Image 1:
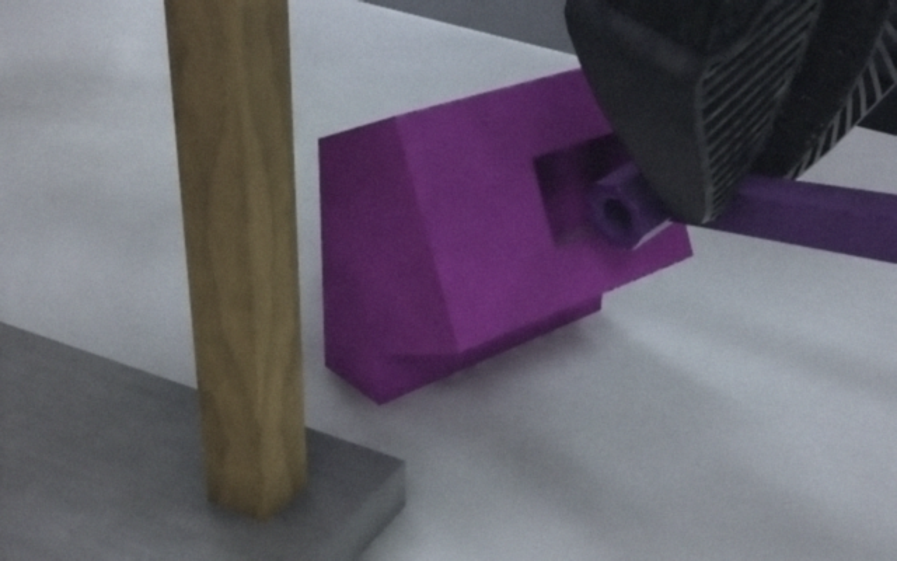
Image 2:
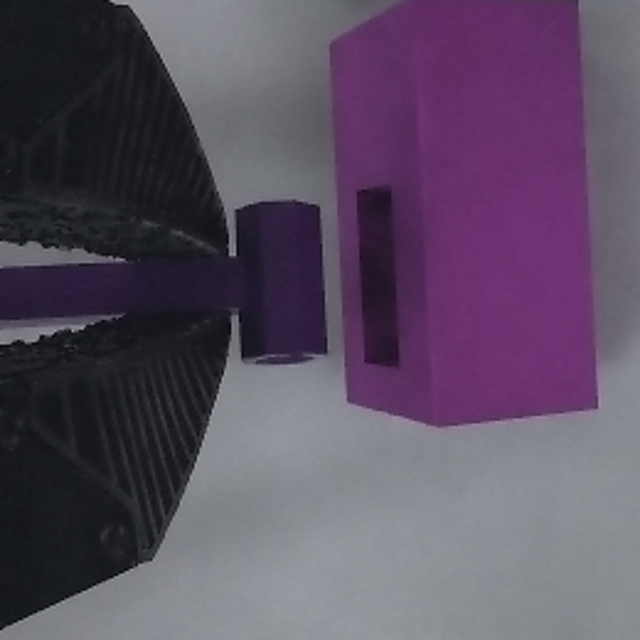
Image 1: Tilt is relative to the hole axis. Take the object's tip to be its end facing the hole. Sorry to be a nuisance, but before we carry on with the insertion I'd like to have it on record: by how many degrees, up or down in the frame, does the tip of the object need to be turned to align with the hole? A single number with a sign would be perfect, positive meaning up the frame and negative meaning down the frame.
-14°

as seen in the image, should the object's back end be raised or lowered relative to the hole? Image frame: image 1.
it should be raised.

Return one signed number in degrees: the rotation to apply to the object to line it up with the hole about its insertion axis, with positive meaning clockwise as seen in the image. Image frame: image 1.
11

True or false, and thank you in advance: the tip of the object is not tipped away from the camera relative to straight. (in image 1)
True

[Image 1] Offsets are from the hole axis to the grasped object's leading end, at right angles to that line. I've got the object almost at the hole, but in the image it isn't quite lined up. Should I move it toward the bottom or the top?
top

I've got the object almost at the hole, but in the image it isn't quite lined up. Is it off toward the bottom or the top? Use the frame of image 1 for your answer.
bottom

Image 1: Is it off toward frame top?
No

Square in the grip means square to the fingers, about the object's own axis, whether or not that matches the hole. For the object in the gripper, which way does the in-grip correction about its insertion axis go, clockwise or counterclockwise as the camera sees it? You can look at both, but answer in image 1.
clockwise

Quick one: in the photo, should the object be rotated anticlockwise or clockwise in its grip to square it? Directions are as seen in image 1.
It should be rotated clockwise in its grip.

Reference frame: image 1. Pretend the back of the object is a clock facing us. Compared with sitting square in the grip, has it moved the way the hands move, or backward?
It has moved backward, 11°.
